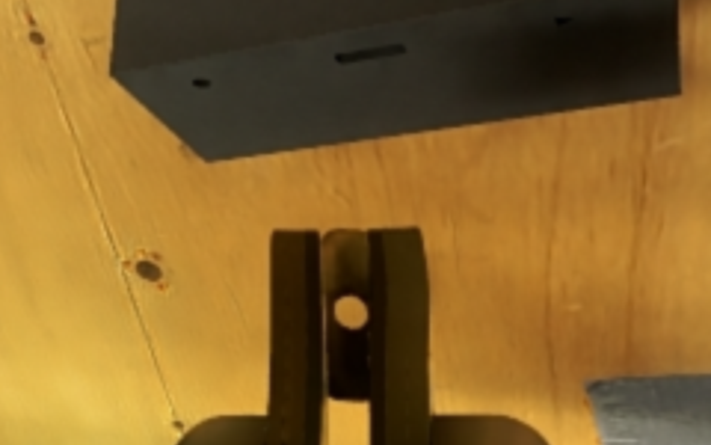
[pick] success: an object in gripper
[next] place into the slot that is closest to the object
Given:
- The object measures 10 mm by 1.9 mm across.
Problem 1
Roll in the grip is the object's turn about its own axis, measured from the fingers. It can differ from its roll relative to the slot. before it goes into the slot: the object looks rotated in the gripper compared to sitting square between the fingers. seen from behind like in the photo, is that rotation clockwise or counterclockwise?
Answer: clockwise

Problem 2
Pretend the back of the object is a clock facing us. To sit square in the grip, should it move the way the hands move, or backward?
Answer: It should move backward, 10°.

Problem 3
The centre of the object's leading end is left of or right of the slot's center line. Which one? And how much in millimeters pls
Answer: Left, 4 mm

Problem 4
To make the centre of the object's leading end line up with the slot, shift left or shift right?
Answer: Right

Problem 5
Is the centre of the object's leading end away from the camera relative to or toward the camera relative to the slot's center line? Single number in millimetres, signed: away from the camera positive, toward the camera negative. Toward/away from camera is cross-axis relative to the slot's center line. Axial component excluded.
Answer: -1

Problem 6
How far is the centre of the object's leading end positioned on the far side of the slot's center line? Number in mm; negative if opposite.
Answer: -1

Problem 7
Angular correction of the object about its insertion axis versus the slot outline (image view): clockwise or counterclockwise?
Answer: counterclockwise

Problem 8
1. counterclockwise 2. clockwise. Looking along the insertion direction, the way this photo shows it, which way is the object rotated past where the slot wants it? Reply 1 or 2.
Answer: 2

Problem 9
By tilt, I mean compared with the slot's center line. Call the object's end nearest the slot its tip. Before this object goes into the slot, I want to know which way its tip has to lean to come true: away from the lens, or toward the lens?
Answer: Toward the lens

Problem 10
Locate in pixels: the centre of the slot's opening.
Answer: [370, 54]

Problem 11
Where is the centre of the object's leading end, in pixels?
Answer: [349, 230]

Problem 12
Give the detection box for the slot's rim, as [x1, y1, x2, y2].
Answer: [333, 43, 407, 64]

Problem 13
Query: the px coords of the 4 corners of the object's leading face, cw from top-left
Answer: [322, 225], [379, 229], [376, 235], [320, 231]

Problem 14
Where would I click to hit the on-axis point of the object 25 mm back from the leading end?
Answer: [351, 395]

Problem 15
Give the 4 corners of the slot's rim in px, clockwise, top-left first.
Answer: [333, 55], [402, 43], [407, 53], [339, 64]

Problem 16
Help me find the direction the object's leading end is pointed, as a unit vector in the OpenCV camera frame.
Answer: [0.04, -0.86, 0.51]

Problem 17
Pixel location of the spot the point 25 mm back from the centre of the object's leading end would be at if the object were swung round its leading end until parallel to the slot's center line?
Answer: [352, 400]

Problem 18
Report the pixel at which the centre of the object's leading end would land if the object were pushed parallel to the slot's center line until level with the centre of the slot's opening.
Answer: [346, 52]
